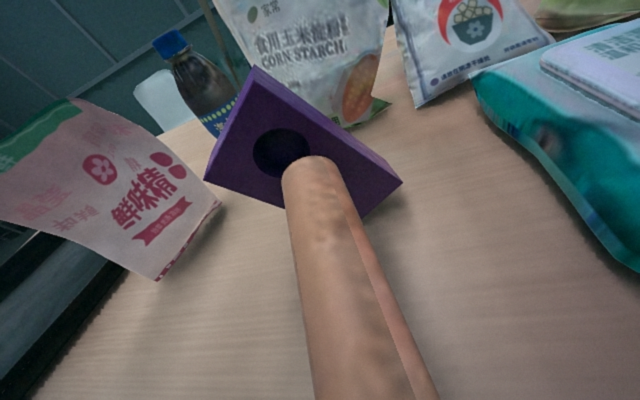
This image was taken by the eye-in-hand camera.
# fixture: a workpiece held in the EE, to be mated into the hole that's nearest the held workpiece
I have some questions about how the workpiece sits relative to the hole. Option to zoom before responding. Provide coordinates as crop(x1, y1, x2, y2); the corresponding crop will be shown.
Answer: crop(120, 40, 480, 400)
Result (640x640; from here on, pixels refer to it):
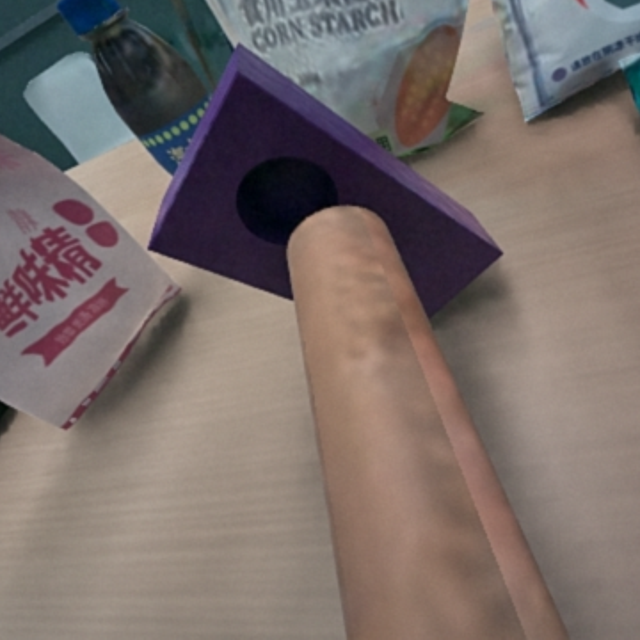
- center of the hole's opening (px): (288, 204)
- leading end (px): (338, 246)
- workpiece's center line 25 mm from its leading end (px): (359, 318)
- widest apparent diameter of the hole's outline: 103 px
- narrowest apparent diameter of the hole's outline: 89 px
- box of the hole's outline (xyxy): [235, 156, 338, 245]
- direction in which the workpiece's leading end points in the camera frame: [-0.23, -0.73, 0.64]
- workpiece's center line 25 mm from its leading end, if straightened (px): (358, 313)
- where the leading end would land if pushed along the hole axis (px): (328, 211)
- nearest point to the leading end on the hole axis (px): (294, 240)
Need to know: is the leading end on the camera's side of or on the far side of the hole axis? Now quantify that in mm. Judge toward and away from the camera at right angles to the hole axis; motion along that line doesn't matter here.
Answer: 5 mm to the far side
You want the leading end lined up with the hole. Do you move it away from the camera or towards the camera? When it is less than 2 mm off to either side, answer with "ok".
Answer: towards
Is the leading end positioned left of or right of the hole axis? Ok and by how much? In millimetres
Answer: 11 mm right
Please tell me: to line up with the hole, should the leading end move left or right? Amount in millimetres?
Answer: 11 mm left
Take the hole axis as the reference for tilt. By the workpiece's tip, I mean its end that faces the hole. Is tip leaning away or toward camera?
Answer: toward
